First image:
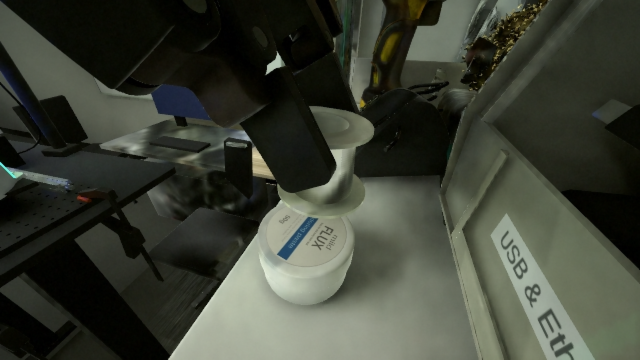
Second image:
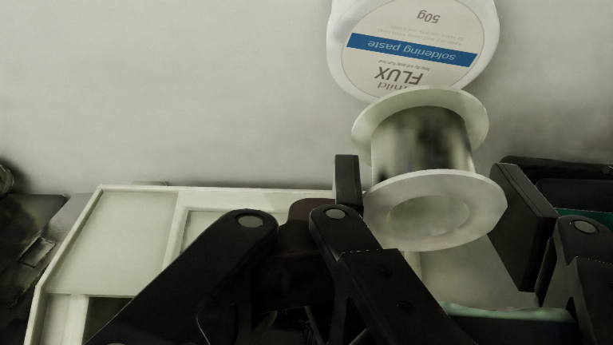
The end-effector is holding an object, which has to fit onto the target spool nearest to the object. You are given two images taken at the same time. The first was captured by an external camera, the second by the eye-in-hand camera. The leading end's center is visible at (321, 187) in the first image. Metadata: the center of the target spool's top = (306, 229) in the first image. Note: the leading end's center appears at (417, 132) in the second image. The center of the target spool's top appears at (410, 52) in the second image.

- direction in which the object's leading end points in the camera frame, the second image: [0.04, -0.81, 0.59]
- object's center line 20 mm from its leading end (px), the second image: (423, 182)
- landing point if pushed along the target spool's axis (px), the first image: (319, 230)
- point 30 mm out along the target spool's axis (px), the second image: (418, 115)
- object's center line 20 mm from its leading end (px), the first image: (322, 150)

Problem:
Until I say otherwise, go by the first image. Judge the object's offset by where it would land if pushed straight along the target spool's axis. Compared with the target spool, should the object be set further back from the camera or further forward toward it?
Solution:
Further back

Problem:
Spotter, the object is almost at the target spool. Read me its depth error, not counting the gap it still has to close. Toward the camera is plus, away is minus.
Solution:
+1.3 mm
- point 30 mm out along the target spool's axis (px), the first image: (305, 186)
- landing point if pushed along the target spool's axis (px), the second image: (410, 69)

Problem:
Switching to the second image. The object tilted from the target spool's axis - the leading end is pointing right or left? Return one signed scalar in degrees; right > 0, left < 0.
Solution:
0.4
